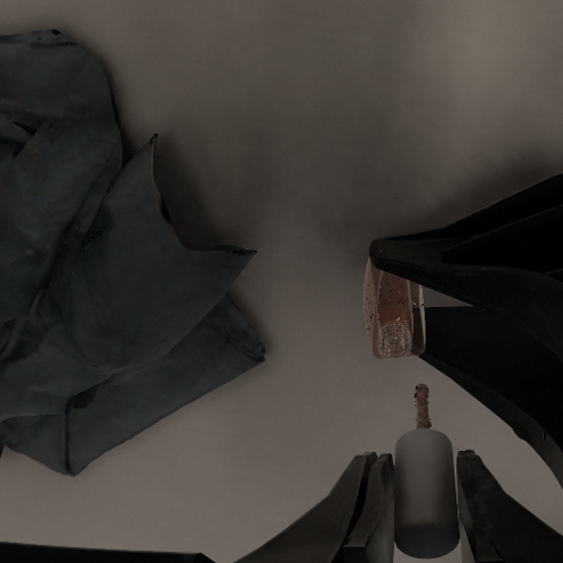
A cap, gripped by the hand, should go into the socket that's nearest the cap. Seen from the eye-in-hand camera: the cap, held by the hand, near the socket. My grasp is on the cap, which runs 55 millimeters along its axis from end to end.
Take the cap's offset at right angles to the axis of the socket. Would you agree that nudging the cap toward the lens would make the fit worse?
Yes
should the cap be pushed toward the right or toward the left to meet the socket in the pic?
toward the left
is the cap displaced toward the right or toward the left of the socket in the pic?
toward the right
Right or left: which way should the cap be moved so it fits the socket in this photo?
left
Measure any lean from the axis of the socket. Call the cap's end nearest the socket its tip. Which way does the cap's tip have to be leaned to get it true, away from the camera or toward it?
Toward
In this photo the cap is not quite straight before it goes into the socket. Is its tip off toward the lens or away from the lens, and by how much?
Away from the lens, 2°
